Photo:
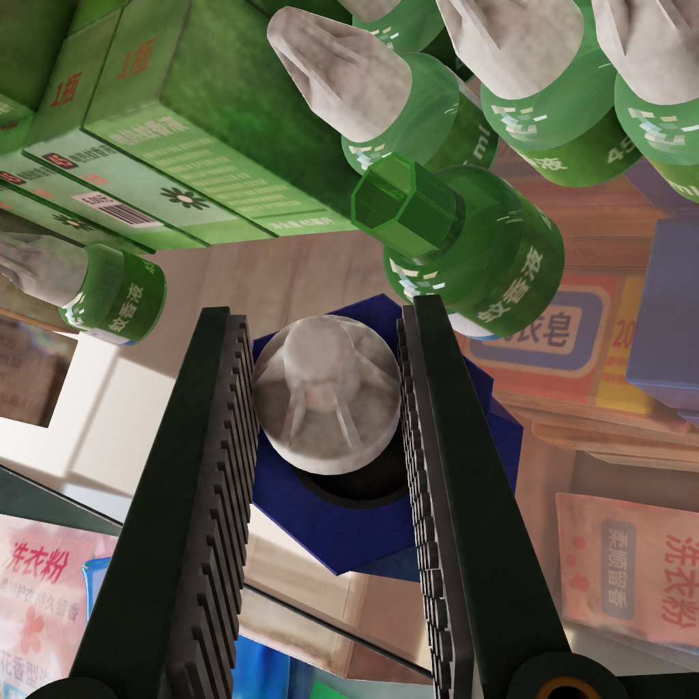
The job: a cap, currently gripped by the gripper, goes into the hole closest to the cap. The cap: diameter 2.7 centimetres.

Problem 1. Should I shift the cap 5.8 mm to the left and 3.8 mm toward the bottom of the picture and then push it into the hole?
Not yet. That move goes the wrong way. Swing the cap's back end 3° toward the bottom of the picture, pivoting on its leading end. Shift the cap 5.8 mm to the right and 3.8 mm toward the bottom of the picture. Then slide it straight in.

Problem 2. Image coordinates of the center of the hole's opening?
(360, 428)

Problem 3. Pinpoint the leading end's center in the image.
(330, 404)

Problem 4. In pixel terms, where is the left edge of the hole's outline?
(290, 428)

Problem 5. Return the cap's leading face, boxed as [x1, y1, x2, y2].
[260, 337, 400, 475]

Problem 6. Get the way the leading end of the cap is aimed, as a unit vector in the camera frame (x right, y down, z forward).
[0.02, 0.28, 0.96]

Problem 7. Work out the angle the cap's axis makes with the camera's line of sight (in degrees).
13

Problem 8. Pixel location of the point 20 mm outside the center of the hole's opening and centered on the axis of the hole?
(360, 412)

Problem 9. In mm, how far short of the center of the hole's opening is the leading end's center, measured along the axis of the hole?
Hard to tell from nearly end-on: about 3 to 20 mm. A side view would settle it.

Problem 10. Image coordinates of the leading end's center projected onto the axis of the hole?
(360, 424)

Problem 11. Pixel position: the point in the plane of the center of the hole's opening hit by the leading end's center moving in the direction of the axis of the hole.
(331, 409)

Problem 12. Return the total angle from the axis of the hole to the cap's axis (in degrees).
3
